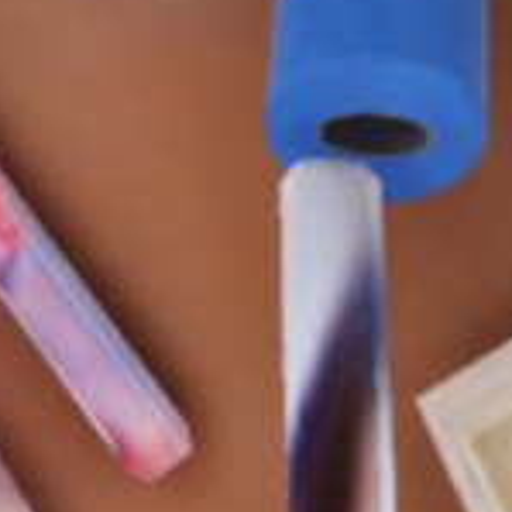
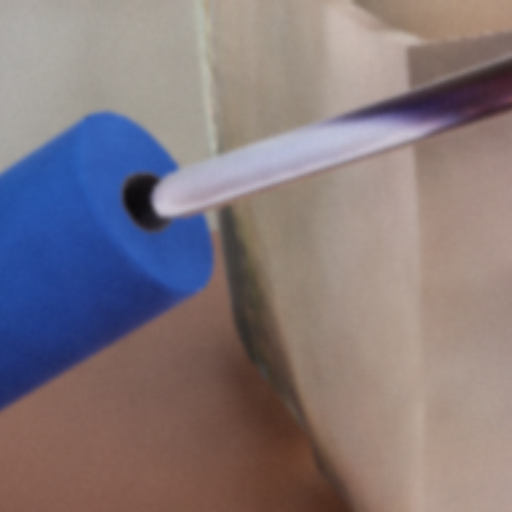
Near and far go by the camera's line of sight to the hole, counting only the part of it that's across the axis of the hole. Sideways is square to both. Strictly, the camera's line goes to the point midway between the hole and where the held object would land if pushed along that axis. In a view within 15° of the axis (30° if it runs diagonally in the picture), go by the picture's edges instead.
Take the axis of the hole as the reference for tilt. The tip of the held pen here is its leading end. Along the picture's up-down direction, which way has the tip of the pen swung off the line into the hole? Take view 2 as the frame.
Upward
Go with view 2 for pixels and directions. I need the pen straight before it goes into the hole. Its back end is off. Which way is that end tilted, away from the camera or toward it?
Away from the camera.
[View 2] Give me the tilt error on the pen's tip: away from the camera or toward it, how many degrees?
Toward the camera, 5°
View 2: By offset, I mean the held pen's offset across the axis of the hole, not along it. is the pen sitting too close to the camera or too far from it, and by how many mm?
too close to the camera, 4 mm
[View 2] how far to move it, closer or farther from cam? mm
farther, 4 mm
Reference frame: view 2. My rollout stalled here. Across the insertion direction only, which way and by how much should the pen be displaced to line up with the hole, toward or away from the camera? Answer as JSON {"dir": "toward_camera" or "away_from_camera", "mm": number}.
{"dir": "away_from_camera", "mm": 4}
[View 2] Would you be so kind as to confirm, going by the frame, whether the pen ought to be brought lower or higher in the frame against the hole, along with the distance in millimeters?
Higher, 1 mm
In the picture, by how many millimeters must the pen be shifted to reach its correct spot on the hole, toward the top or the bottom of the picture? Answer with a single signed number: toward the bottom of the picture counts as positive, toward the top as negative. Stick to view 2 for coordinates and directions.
-1 mm
